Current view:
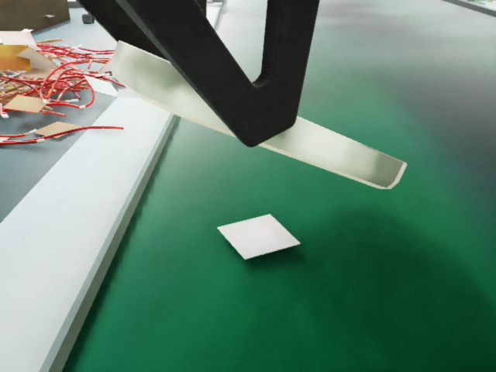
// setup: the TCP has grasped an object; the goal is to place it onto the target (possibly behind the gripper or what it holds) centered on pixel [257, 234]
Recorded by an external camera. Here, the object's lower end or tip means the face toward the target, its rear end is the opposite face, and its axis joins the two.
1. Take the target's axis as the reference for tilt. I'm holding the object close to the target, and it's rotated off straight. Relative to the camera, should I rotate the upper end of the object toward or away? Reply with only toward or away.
toward

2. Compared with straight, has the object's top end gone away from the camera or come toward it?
Away

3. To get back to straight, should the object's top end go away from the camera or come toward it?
Toward

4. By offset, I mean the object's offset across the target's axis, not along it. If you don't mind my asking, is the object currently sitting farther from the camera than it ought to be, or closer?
closer

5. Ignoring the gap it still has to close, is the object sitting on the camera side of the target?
Yes

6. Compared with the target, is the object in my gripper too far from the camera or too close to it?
It's too close to the camera.

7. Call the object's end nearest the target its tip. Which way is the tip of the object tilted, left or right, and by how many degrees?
Left, 23 degrees

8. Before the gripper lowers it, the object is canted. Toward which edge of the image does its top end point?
Right

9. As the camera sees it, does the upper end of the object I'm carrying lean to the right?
Yes
